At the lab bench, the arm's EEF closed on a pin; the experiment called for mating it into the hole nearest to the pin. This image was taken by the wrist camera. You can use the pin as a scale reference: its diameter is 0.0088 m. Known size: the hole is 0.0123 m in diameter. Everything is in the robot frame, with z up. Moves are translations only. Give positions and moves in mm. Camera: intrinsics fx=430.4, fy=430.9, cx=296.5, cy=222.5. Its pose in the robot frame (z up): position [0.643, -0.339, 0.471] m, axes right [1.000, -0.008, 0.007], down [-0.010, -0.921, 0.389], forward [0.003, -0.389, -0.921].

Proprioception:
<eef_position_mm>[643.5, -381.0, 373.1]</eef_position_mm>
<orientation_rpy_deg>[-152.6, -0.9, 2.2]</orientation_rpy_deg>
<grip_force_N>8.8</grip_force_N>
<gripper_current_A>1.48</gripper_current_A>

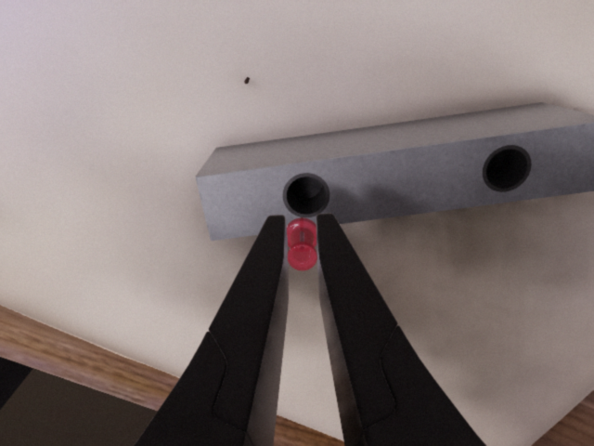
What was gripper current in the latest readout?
1.48 A

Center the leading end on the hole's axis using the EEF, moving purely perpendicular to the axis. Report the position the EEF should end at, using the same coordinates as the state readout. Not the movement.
[645.2, -380.2, 373.1]
